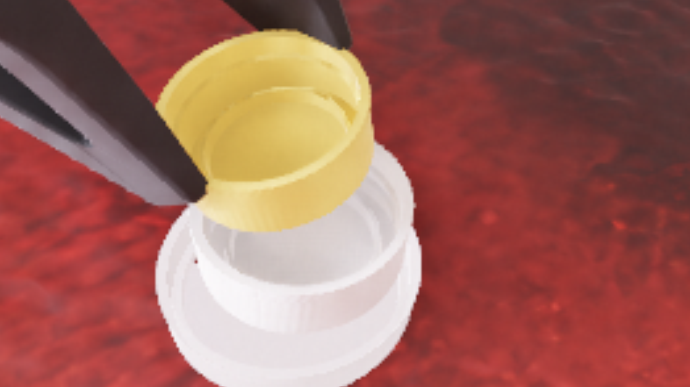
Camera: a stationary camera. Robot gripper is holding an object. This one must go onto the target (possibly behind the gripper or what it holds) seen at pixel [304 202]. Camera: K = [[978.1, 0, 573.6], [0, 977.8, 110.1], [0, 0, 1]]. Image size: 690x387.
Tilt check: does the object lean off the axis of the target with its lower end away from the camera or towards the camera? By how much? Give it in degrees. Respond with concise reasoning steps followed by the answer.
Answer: If it were straight, the object would be seen about 41° from end-on
It's seen about 40° from end-on
Its rear end leans 41 - 40 = 1° towards the camera, so its lower end points away from the camera
=> 1 degree away
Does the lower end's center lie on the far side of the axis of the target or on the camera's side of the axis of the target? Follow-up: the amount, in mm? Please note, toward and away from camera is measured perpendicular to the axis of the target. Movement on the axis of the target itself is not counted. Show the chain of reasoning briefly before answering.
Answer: Lower end at (281, 157), target at (304, 202)
Gap along the axis ≈ 4.2 mm
Pushed straight on, it lands at (282, 174)
Its miss has a component of 28.8 px away from the camera
Scale that way ≈ 4.81 px/mm
Offset = 28.8 / 4.81 = 6.0 mm
=> 6.0 mm to the far side
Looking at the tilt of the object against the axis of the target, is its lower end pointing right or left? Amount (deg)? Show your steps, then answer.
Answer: Lower end at (281, 157)
10 mm back along its center line: (267, 117)
If it were straight, that would be at (280, 115)
The difference has a component of 12.8 px left
At about 6.83 px/mm, that's 12.8 / 6.83 = 1.9 mm
Its rear end leans asin(1.9 / 10) = 11° that way, so its lower end points right
=> 11 degrees right
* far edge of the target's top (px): (302, 122)
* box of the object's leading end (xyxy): [185, 88, 374, 236]
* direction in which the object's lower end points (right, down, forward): [-0.01, 0.65, 0.76]
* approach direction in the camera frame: [-0.19, 0.69, 0.70]
